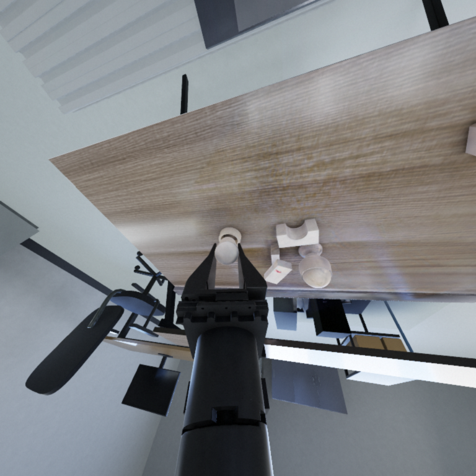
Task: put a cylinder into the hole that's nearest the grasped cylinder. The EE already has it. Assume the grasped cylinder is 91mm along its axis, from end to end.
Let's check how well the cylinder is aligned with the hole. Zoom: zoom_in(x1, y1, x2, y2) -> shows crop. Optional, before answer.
zoom_in(170, 210, 270, 310)
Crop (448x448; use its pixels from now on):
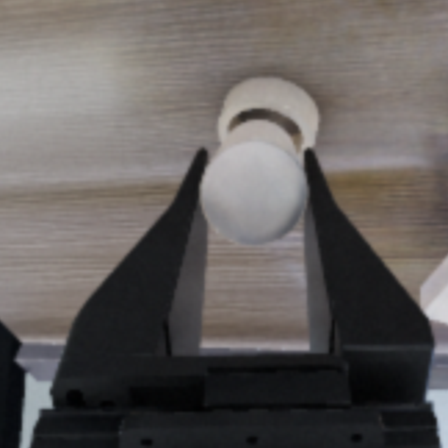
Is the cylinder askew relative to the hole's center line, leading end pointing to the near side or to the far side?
Far side
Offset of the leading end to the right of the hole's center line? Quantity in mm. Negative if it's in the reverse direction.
-0.7
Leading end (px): [258, 156]
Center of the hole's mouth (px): [265, 136]
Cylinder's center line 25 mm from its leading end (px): [257, 164]
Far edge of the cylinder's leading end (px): [249, 192]
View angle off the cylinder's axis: 6 degrees
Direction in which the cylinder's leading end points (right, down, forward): [-0.06, -0.07, 1.00]
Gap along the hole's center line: 13.4 mm
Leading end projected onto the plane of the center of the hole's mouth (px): [264, 133]
